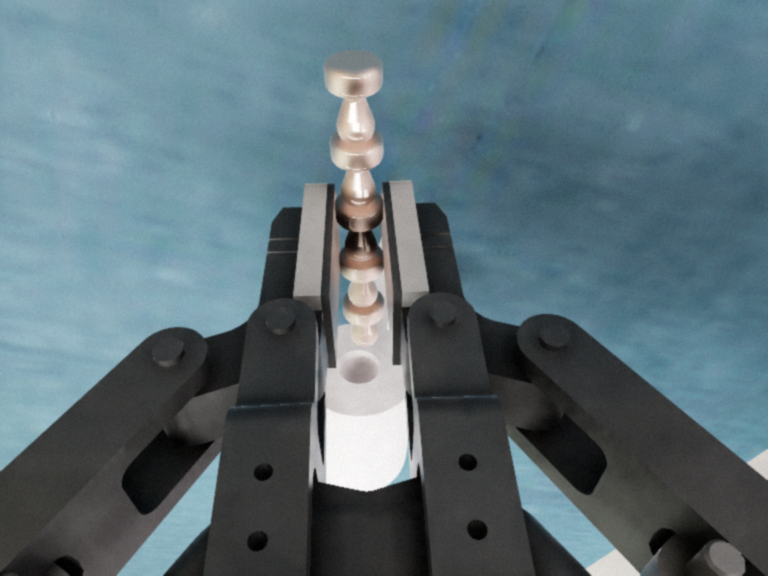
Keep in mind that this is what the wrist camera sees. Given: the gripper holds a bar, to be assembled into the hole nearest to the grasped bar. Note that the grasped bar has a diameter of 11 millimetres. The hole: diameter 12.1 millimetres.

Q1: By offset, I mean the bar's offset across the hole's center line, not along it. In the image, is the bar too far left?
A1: No
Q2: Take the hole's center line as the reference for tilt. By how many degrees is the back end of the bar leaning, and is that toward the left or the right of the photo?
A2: 3°, toward the left.
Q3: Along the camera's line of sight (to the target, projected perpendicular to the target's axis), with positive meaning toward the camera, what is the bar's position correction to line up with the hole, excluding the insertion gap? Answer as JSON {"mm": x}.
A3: {"mm": 2}
